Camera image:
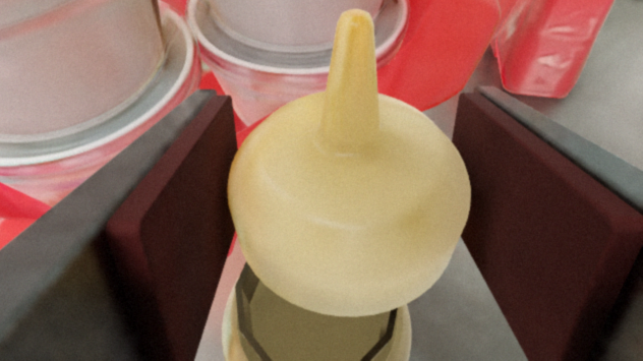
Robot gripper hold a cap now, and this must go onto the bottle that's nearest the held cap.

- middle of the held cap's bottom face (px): (344, 215)
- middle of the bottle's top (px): (317, 289)
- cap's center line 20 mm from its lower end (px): (348, 141)
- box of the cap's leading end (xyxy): [238, 143, 454, 320]
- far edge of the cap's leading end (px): (348, 143)
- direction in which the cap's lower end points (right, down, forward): [0.02, 0.67, 0.74]
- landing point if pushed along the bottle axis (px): (340, 250)
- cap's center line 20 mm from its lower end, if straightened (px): (352, 153)
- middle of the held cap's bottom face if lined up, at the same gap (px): (317, 260)

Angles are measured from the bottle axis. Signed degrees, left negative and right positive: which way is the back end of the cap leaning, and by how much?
-2°

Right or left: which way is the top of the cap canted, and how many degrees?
Left, 2 degrees

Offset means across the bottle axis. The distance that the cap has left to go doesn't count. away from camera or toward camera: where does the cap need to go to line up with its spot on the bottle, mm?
toward camera, 10 mm

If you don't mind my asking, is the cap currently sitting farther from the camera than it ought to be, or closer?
farther

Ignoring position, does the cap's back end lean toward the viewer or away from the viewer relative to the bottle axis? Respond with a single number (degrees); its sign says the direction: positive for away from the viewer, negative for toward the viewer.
7

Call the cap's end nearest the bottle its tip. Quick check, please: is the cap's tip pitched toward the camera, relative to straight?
Yes
